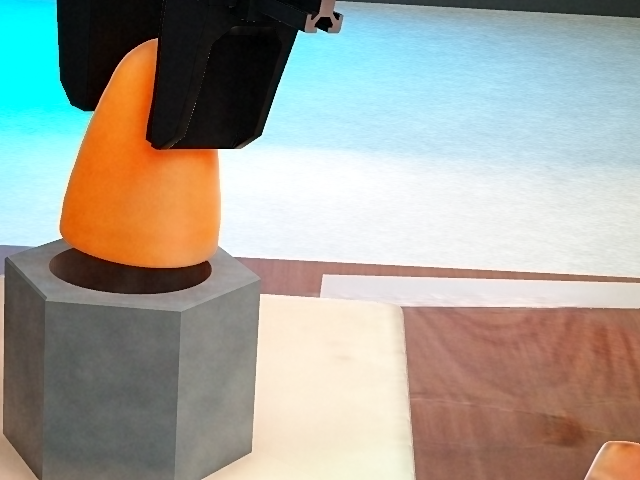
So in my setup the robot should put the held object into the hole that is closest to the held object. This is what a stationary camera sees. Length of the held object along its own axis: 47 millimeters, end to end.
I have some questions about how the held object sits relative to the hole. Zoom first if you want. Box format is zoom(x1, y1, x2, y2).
zoom(0, 50, 360, 410)
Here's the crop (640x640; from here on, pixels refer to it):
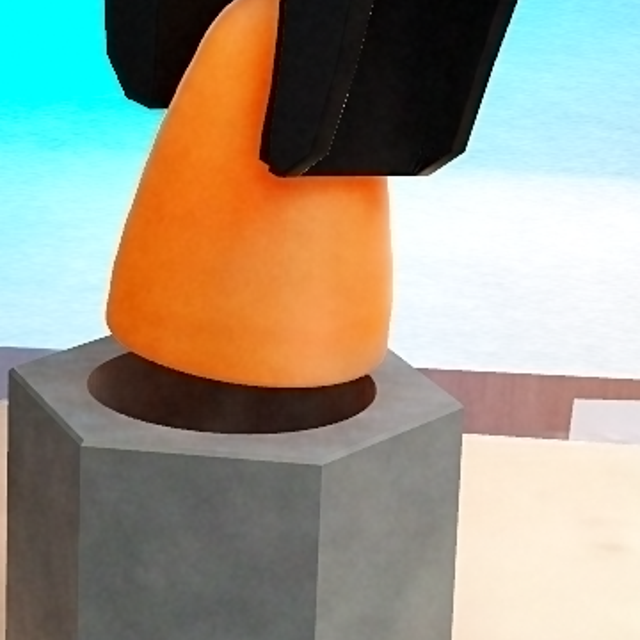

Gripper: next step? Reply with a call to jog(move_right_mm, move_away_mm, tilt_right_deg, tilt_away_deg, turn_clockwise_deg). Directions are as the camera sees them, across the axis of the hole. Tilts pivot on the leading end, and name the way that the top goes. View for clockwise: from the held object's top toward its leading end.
jog(-1.4, 0.5, -5, 2, 0)
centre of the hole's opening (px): (235, 384)
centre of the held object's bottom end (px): (248, 337)
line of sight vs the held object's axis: 70 deg
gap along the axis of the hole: 0.66 cm
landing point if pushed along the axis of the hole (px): (246, 386)
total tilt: 6 deg
